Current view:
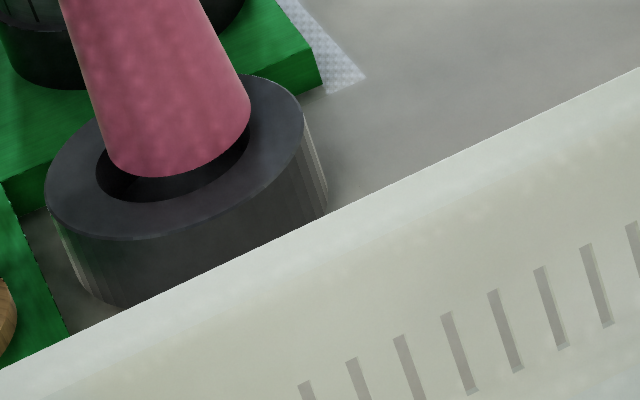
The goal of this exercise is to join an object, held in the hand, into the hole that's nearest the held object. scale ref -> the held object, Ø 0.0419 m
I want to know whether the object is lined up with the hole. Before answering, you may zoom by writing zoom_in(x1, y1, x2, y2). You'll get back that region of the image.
zoom_in(30, 0, 360, 330)
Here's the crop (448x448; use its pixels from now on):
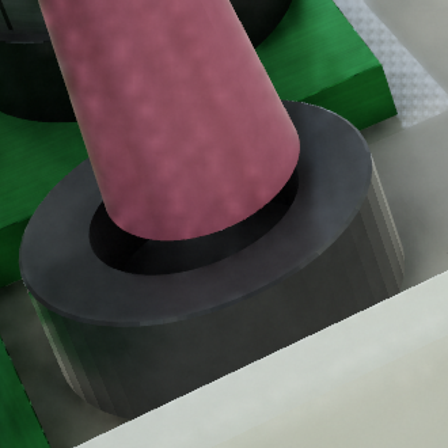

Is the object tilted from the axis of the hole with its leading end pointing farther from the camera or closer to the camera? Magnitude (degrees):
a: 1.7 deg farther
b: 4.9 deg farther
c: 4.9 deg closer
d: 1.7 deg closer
b

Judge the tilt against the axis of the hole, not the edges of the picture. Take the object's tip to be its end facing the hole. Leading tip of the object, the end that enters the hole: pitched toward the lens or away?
Away

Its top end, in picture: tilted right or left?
left

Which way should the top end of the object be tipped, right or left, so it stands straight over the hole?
It should be tipped right.

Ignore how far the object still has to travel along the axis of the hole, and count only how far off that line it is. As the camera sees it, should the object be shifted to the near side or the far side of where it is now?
the near side
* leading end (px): (201, 170)
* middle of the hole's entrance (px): (193, 205)
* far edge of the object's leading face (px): (179, 115)
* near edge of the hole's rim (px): (214, 262)
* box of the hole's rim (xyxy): [89, 140, 299, 274]
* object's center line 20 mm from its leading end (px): (170, 96)
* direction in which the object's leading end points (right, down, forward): [0.27, 0.72, 0.64]
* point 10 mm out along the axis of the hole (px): (178, 166)
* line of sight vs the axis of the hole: 57.7 deg
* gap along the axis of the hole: 6.1 mm
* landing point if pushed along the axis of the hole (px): (210, 194)
